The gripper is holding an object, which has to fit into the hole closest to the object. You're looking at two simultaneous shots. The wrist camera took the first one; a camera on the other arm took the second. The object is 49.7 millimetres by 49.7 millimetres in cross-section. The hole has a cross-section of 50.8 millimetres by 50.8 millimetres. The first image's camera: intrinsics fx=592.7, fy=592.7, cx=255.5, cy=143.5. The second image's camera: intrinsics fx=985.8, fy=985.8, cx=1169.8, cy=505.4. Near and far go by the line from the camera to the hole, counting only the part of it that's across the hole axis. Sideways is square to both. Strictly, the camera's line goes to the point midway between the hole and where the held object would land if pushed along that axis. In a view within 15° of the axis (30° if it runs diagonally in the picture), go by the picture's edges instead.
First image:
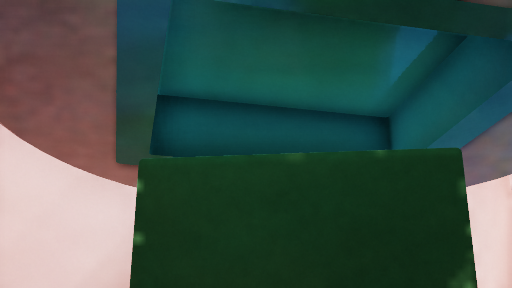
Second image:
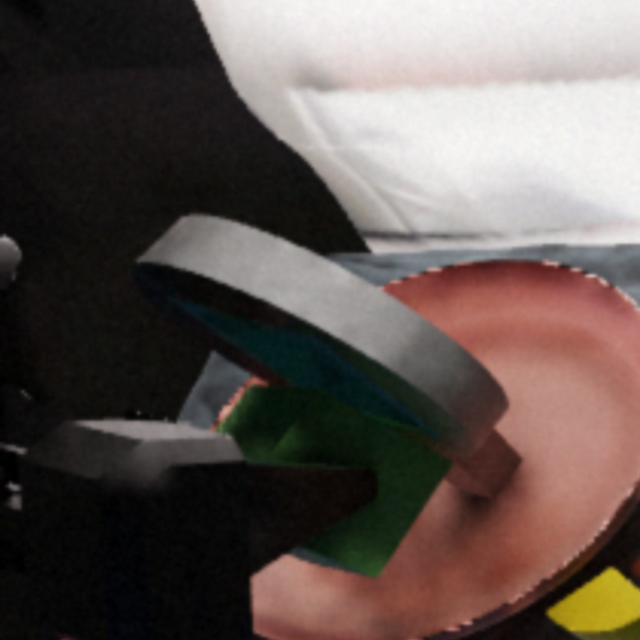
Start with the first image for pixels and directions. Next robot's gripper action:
Tilt the object's back end 3.7° to the near side, pivoting on its leading end. Turn it 19.5° clockwise, as seen from its back end. Shift the object 3 mm right and 22 mm to the near side. Then slide it straight in.
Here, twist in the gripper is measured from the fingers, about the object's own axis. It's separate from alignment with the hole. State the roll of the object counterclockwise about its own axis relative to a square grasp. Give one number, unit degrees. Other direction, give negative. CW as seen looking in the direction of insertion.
9.9
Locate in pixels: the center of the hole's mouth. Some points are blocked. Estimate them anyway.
(314, 110)
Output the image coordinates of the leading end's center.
(302, 192)
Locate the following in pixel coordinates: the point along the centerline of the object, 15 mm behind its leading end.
(304, 271)
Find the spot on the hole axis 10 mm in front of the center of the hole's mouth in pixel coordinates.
(316, 167)
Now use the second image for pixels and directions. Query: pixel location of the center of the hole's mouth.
(314, 373)
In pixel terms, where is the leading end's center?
(355, 423)
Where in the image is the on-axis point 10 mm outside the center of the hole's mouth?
(295, 395)
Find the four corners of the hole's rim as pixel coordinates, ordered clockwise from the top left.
(195, 311), (317, 345), (422, 428), (312, 396)
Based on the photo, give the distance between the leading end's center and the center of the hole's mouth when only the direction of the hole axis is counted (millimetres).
7 mm
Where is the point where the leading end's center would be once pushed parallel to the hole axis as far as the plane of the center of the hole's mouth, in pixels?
(367, 409)
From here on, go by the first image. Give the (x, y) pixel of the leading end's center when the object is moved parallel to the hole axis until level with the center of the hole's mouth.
(301, 159)
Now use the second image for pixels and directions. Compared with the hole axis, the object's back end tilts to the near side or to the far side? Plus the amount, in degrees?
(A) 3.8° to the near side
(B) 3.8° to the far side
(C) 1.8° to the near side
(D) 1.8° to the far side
D
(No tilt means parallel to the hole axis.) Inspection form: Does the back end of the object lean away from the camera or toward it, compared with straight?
The back end leans 1.8° away from the camera.
